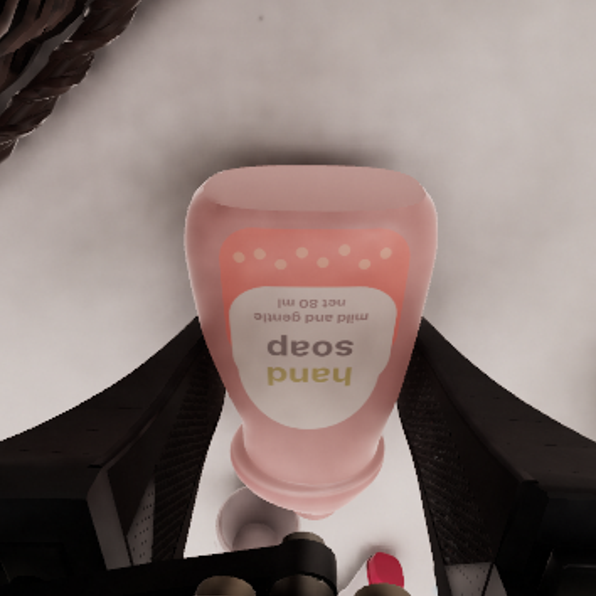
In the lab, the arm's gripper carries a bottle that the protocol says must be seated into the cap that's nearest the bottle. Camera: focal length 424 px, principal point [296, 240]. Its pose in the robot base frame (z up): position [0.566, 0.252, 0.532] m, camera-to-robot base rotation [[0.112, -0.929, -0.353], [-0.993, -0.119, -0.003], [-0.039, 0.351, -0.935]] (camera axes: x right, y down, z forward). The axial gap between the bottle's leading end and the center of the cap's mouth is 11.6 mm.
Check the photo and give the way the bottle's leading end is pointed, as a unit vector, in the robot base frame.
[-0.98, -0.10, -0.15]
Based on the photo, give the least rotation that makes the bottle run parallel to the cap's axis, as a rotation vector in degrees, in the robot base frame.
[0, 9, -6]
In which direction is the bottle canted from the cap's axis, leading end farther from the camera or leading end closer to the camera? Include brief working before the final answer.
If it were straight, the bottle would be seen about 40° from end-on
It's seen about 31° from end-on
Its rear end leans 40 - 31 = 9° closer to the camera, so its leading end points farther from the camera
Answer: Farther
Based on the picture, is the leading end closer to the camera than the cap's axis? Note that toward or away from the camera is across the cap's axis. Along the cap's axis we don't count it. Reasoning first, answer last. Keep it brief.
Leading end at [313, 490], cap at [258, 520]
Gap along the axis ≈ 11.6 mm
Pushed straight in, it lands at [309, 514]
Its miss has a component of 15.0 px farther from the camera
Scale that way ≈ 2.8 px/mm
Offset = 15.0 / 2.8 = 5.4 mm
Answer: No
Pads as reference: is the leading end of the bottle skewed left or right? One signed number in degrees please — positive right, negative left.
-1
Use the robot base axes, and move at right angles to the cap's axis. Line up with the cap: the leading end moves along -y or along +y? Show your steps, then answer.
Move right ≈ -16.8 mm, along [0.00, -1.00, 0.07]
Move farther from the camera ≈ -5.4 mm, along [-0.01, -0.07, -1.00]
y: -16.8 × -1.0 + -5.4 × -0.07 = 17.2 mm
Answer: +y
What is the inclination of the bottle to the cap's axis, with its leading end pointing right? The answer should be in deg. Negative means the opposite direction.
5
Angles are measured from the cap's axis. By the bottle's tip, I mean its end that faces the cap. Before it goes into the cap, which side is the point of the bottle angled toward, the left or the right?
It's angled toward the right.
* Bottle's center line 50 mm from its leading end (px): [318, 384]
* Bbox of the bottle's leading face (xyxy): [285, 463, 342, 520]
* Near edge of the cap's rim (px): [251, 558]
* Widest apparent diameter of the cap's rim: 73 px
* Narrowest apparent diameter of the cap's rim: 70 px
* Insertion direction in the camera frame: [-0.11, 0.93, 0.34]
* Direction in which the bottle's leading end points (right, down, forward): [-0.01, 0.87, 0.48]
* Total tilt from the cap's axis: 11°
